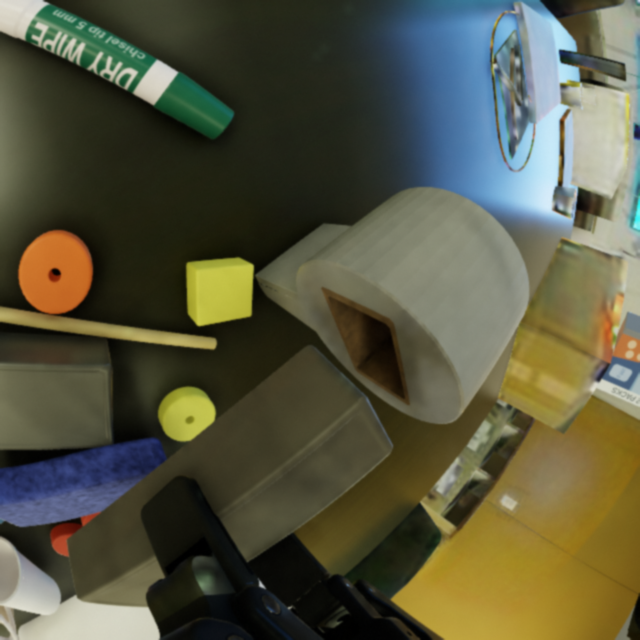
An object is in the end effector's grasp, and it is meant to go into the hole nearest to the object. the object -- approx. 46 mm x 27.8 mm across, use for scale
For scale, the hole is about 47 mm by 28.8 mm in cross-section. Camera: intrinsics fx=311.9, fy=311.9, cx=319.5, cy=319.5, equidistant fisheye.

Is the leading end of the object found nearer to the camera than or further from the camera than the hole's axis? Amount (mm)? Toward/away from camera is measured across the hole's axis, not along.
nearer, 10.1 mm
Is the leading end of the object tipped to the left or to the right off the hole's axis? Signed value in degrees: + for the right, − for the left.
4
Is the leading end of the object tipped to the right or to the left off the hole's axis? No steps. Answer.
right
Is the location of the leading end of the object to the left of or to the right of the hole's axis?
right
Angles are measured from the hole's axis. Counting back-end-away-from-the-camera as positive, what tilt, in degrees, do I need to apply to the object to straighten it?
-7 degrees
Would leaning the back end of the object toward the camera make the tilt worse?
No
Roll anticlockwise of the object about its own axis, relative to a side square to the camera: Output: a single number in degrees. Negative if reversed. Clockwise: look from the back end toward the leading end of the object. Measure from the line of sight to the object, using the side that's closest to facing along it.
30
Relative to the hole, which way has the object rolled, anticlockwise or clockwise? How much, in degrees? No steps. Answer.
0 deg
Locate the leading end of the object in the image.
(357, 401)
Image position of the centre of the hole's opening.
(369, 351)
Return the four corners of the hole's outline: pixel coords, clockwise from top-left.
(327, 294), (389, 325), (405, 400), (357, 368)
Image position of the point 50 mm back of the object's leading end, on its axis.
(243, 493)
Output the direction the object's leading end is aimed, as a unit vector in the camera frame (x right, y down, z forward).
[0.76, -0.62, 0.18]
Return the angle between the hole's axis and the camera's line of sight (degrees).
69 deg
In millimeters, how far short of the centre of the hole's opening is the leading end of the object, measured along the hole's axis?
19.6 mm
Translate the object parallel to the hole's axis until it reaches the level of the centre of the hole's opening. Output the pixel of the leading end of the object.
(394, 361)
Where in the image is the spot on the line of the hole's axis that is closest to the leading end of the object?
(334, 387)
